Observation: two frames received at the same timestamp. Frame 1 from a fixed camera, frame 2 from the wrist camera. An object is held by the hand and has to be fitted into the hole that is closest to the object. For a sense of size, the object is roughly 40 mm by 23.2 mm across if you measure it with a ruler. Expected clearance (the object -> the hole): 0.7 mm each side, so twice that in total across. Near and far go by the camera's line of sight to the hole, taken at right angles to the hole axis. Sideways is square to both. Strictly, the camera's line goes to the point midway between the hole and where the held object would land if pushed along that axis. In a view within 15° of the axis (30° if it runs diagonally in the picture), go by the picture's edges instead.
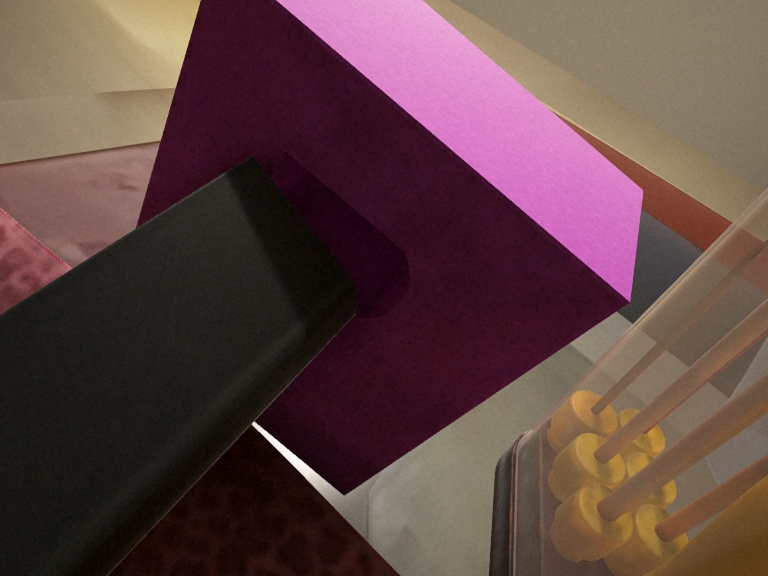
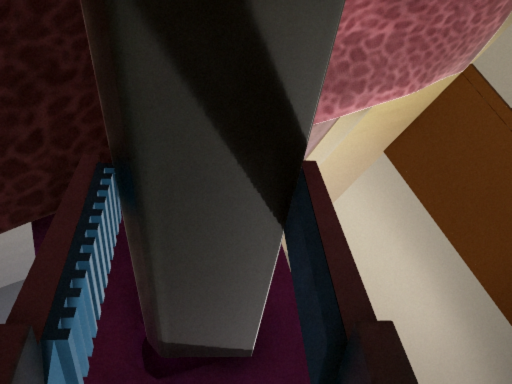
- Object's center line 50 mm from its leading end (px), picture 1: (97, 413)
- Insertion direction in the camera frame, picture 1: [0.41, -0.52, 0.75]
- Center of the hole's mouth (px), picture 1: (332, 246)

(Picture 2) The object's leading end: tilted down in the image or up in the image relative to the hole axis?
Down

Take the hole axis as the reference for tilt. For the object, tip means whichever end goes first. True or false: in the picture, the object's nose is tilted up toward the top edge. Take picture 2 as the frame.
False
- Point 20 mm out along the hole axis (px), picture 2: (185, 330)
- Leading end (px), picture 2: (199, 328)

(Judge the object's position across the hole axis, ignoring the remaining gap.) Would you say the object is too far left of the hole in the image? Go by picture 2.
No

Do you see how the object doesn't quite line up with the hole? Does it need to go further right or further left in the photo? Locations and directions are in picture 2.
It needs to go further left.
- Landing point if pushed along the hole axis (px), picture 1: (312, 232)

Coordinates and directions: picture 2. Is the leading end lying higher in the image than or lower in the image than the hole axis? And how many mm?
Higher, 2 mm

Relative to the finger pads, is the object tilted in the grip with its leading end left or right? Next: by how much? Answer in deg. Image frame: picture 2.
0 deg
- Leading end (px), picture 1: (292, 250)

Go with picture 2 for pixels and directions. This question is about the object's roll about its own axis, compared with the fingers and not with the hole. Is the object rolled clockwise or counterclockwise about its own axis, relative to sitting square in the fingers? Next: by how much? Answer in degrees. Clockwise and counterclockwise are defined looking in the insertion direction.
0 deg
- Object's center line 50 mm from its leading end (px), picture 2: (201, 265)
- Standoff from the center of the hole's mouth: 9 mm

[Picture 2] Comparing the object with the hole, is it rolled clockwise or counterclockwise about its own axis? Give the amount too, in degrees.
Clockwise, 15 deg

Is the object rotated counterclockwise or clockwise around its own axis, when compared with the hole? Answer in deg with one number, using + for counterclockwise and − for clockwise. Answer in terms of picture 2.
-15
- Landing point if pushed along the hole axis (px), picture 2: (199, 331)
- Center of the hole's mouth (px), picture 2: (186, 337)

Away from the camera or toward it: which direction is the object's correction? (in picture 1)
Toward the camera.

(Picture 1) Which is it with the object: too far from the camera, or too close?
Too far from the camera, 2 mm.

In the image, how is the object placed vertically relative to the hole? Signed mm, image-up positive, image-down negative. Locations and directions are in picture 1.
+5 mm

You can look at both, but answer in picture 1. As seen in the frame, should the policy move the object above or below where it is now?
Below
